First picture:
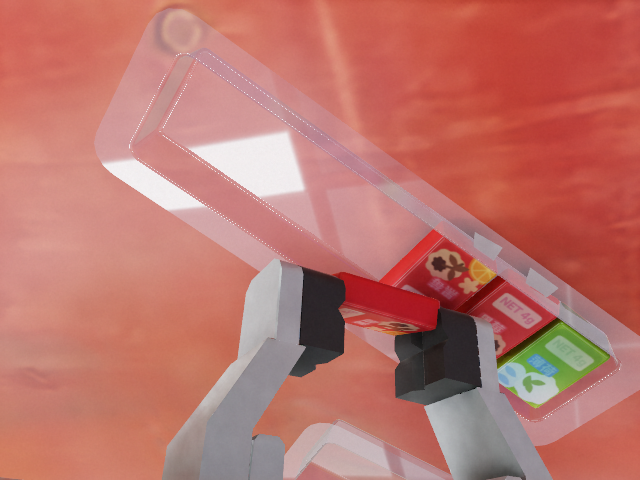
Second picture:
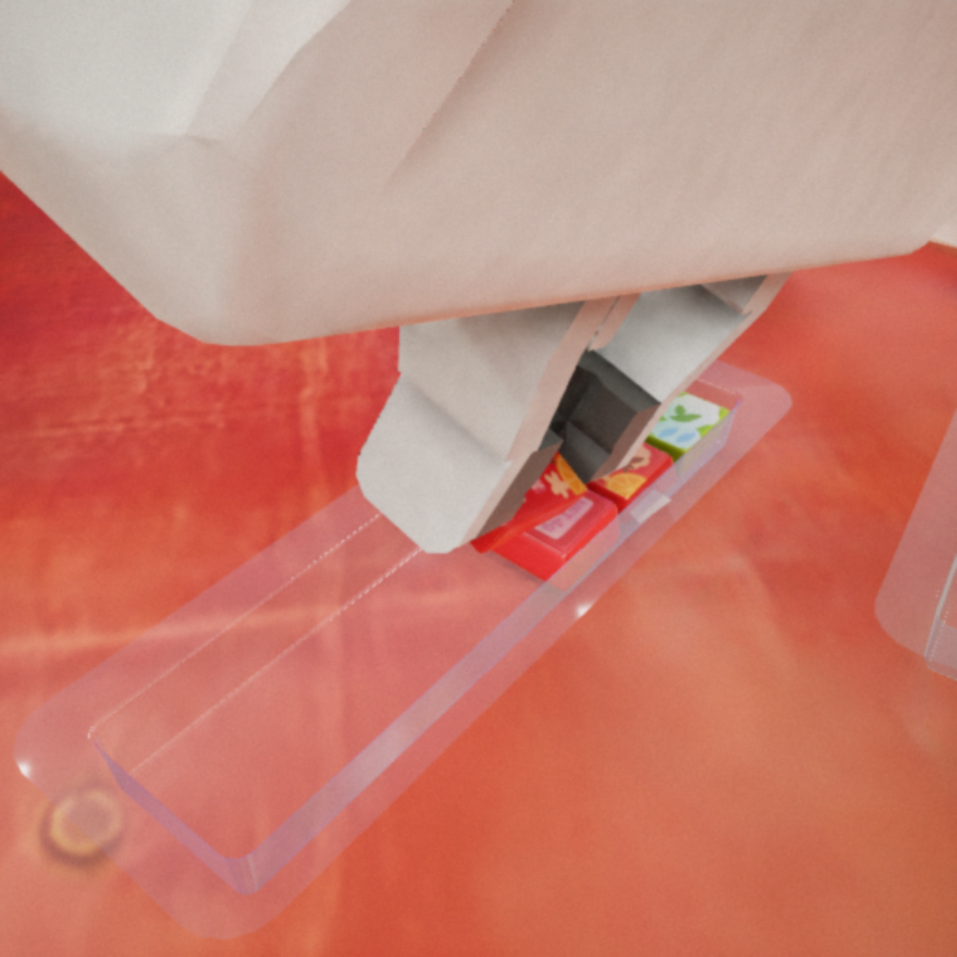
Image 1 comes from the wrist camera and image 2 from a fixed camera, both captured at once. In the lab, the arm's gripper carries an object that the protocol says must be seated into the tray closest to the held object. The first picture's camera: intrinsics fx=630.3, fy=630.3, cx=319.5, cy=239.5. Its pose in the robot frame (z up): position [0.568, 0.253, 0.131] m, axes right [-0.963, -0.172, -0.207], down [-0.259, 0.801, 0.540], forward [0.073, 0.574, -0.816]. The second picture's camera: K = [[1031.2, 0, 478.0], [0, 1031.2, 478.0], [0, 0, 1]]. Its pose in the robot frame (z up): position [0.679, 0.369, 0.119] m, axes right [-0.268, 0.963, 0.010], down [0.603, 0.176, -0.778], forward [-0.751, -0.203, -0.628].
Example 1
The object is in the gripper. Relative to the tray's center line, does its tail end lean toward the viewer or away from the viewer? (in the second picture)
toward
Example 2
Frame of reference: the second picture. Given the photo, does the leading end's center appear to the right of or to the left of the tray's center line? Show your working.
Leading end at [489, 490], tray at [476, 533]
Gap along the axis ≈ 9.0 mm
Pushed straight in, it lands at [488, 535]
Its miss has a component of 11.8 px to the right
Scale that way ≈ 6.46 px/mm
Offset = 11.8 / 6.46 = 1.8 mm
So: right
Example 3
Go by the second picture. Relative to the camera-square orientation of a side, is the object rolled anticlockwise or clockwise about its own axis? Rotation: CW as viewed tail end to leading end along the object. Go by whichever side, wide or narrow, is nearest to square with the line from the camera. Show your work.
Across its leading end, its midline runs from [456, 446] to [522, 535]
Square to the camera, that would run from [451, 449] to [527, 531]
So it's rolled about 11° clockwise
So: clockwise
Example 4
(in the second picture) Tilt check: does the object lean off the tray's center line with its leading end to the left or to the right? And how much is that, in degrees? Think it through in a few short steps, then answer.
Leading end at [489, 490]
10 mm back along its center line: [532, 450]
If it were straight, that would be at [490, 436]
The difference has a component of 42.4 px to the right
At about 6.96 px/mm, that's 42.4 / 6.96 = 6.1 mm
Its tail end leans asin(6.1 / 10) = 38° that way, so its leading end points to the left
So: 38° left
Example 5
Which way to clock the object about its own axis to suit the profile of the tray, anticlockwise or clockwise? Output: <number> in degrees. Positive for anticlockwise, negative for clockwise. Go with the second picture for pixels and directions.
+1
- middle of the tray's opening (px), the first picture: [379, 260]
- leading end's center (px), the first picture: [372, 290]
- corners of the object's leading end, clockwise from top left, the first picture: [305, 281], [341, 269], [442, 299], [398, 308]
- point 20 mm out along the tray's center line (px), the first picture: [366, 315]
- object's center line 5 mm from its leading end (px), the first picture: [369, 312]
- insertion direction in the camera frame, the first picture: [0.21, -0.54, 0.82]
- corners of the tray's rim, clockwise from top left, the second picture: [83, 734], [613, 344], [745, 396], [235, 867]
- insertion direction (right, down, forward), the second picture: [-0.01, 0.78, 0.63]
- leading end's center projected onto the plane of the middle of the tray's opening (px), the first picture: [378, 266]
